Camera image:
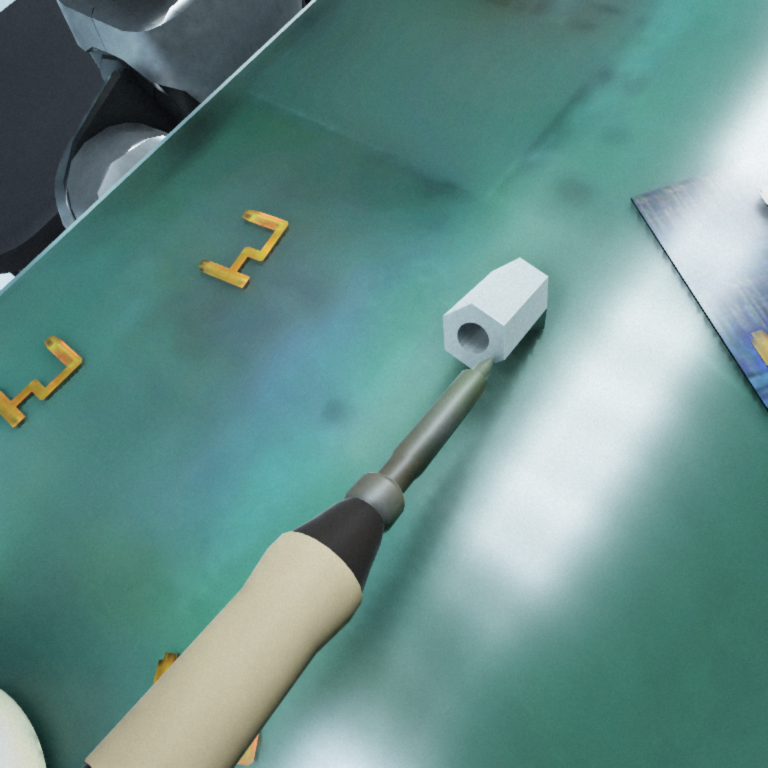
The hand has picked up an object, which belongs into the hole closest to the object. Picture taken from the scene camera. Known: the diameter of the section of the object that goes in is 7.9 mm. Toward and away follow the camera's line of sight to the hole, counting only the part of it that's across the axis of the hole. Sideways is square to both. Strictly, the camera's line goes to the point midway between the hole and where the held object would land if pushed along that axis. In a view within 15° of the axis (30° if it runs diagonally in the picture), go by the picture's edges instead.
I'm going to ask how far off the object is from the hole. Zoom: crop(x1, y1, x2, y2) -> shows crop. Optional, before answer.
crop(410, 290, 560, 440)
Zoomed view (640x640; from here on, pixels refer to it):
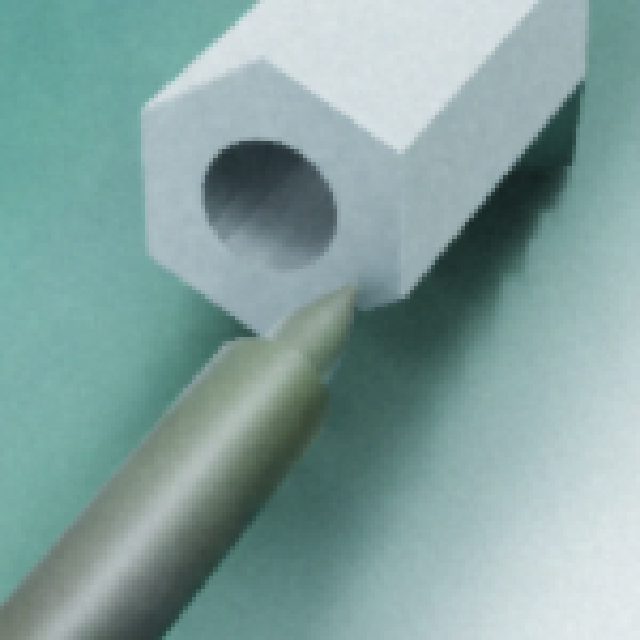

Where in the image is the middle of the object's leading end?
(351, 291)

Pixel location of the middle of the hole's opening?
(268, 206)

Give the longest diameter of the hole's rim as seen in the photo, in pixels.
145 px

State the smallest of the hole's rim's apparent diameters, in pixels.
119 px

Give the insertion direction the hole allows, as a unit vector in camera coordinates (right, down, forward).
[0.51, -0.48, 0.71]

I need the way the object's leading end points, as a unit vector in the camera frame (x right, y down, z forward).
[0.53, -0.54, 0.65]

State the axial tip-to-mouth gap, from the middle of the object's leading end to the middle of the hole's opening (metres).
0.0026 m

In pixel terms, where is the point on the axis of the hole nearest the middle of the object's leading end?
(252, 223)

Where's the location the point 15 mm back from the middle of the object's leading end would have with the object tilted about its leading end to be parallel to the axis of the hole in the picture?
(255, 404)

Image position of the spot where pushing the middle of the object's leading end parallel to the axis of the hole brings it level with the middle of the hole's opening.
(366, 273)

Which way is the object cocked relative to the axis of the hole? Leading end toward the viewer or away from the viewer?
Toward

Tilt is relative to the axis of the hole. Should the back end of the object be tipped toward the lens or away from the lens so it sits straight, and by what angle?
Toward the lens, 5°

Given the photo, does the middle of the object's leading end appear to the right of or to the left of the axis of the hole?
Right

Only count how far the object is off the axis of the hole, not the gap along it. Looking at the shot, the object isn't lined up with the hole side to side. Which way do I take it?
Left
